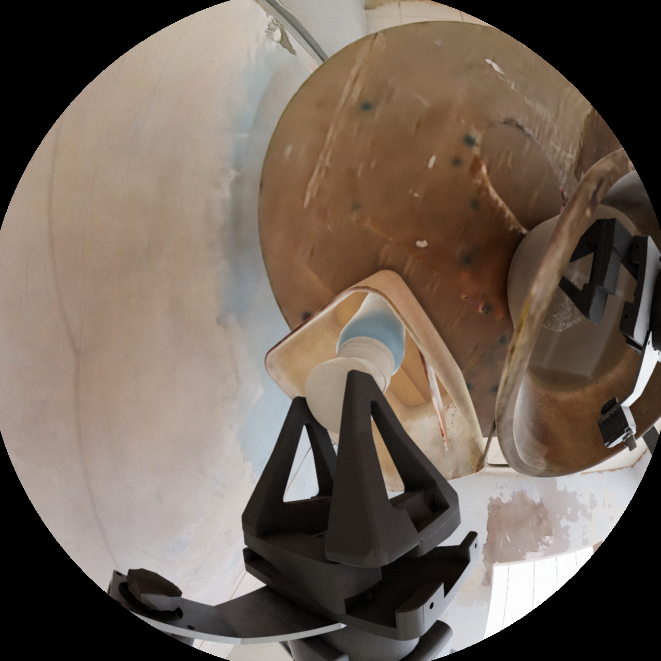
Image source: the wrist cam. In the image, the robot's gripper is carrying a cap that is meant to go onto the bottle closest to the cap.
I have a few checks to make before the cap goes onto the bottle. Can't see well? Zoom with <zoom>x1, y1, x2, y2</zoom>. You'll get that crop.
<zoom>300, 330, 420, 450</zoom>
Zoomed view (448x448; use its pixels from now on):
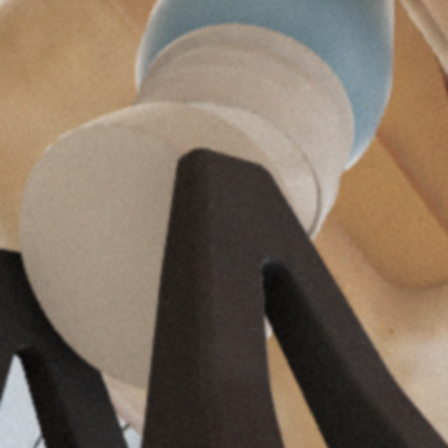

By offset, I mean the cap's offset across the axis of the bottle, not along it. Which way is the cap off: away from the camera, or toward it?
away

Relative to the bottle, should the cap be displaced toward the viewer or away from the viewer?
Toward the viewer

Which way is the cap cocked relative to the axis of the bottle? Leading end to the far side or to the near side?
Far side

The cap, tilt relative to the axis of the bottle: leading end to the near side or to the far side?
Far side

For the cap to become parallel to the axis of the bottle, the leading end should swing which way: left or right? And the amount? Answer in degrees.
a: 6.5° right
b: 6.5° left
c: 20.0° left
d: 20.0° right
c

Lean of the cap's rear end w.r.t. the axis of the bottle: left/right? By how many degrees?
Left, 20.0°

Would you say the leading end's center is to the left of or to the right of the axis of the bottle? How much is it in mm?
Left, 3 mm

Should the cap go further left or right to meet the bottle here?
right

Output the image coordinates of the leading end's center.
(179, 232)

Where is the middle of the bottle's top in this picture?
(216, 192)

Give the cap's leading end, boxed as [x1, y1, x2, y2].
[72, 100, 304, 353]

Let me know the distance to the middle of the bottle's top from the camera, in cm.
14.0 cm

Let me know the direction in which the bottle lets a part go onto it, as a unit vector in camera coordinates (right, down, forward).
[0.33, -0.42, 0.84]

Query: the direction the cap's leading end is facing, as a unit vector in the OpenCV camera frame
[0.58, -0.13, 0.80]

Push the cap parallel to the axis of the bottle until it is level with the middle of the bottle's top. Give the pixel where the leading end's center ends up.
(195, 197)

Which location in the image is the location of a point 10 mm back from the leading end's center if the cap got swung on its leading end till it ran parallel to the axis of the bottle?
(160, 276)
